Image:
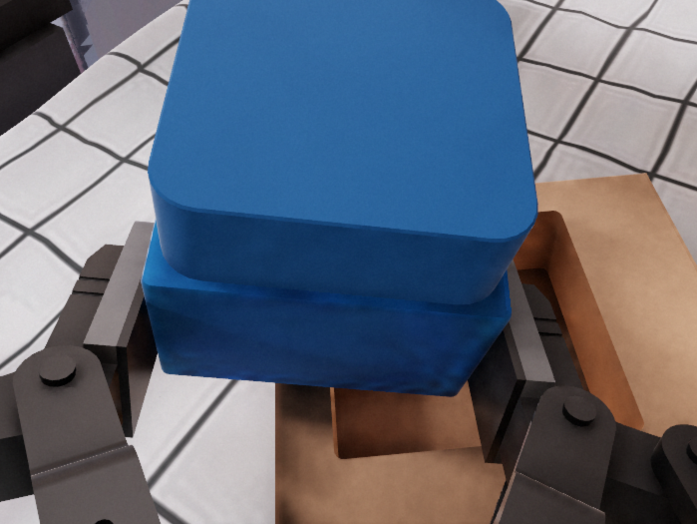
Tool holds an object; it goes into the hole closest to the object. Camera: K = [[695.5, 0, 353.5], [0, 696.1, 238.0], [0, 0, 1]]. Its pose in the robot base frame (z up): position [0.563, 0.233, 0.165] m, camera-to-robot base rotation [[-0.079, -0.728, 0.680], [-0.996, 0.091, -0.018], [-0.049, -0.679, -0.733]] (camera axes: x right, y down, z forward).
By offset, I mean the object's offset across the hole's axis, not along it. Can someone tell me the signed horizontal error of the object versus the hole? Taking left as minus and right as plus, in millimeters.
-33.3 mm

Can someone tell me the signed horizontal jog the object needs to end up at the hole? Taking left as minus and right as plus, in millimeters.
+33.3 mm

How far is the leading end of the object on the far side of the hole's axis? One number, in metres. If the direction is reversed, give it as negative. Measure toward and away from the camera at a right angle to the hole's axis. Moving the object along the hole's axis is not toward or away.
+0.0088

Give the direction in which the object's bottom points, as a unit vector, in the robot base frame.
[0.17, 0.17, -0.97]

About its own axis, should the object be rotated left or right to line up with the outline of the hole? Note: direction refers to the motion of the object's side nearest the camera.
Right

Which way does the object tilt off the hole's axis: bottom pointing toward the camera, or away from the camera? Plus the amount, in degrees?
Away, 9°

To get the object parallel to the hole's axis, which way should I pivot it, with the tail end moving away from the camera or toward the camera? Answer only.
Away

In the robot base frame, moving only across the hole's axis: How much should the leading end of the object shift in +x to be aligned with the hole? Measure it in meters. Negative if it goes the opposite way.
-0.0123

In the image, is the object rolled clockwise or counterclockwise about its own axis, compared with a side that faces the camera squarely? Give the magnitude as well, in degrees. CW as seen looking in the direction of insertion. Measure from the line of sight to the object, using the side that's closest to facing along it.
Counterclockwise, 5°

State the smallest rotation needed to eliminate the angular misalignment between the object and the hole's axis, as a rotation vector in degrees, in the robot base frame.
[-10, 10, 0]
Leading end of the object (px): (320, 259)
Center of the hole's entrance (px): (462, 317)
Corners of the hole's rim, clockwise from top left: (320, 231), (559, 210), (647, 430), (334, 460)
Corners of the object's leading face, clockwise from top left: (205, 142), (446, 169), (459, 398), (159, 374)
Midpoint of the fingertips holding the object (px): (322, 277)
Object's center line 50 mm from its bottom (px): (348, 110)
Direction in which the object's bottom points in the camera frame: [-0.13, 0.55, 0.82]
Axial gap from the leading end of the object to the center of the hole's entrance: 0.0117 m
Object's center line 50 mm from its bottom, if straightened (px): (298, 79)
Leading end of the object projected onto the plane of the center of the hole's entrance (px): (324, 290)
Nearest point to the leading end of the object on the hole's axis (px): (466, 286)
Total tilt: 14°
